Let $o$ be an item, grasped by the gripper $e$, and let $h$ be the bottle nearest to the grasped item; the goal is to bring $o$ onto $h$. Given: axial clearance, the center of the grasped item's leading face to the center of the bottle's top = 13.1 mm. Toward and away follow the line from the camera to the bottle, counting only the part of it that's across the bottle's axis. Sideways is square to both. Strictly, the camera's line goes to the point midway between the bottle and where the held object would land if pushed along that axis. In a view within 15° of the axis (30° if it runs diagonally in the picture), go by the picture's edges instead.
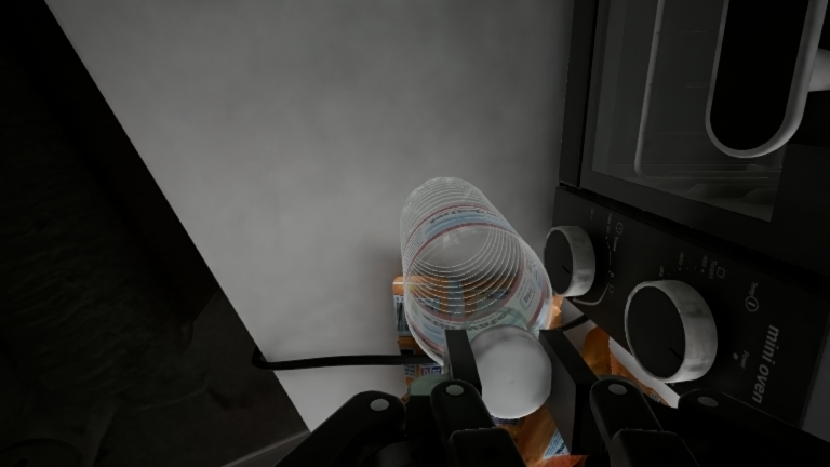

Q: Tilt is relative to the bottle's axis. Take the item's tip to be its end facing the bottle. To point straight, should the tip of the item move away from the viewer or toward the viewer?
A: toward
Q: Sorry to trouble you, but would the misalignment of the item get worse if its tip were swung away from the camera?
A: Yes
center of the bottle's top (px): (496, 344)
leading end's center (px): (503, 364)
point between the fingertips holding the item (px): (500, 354)
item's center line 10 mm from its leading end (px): (510, 378)
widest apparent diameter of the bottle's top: 80 px
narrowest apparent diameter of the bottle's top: 69 px
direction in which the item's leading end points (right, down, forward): [-0.02, -0.18, 0.98]
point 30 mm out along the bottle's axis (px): (517, 395)
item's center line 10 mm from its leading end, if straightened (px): (511, 381)
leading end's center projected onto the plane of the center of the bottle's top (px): (495, 344)
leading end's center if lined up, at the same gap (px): (504, 364)
